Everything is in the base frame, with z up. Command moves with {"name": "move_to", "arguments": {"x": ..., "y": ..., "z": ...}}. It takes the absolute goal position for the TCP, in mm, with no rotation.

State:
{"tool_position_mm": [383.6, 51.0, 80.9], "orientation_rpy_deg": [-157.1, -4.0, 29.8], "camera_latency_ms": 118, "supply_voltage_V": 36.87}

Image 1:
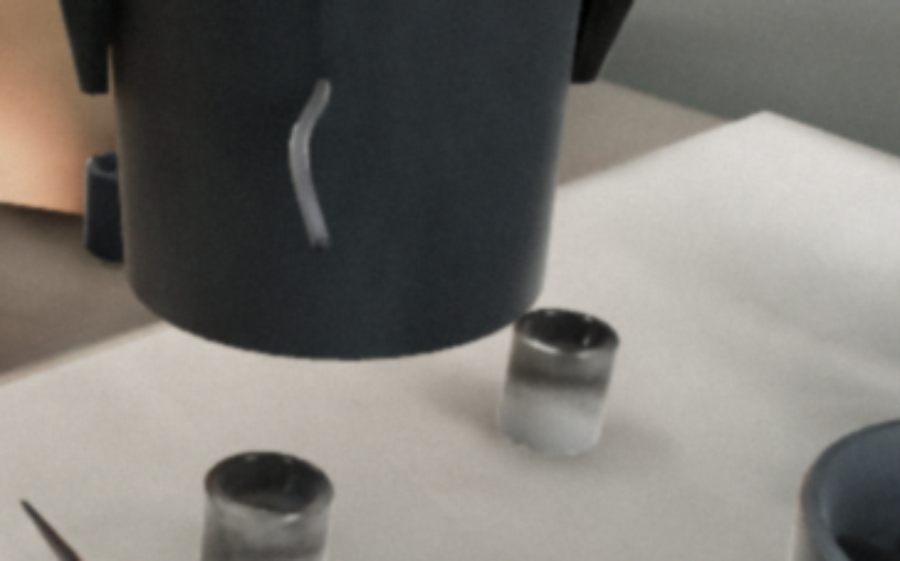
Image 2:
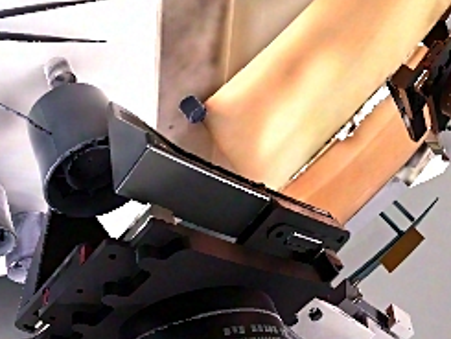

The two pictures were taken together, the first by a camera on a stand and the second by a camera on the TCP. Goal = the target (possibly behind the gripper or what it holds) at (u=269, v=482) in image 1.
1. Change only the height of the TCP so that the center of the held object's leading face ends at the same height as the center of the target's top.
{"name": "move_to", "arguments": {"x": 383.6, "y": 51.0, "z": 48.7}}
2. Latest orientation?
[-157.1, -4.0, 29.8]
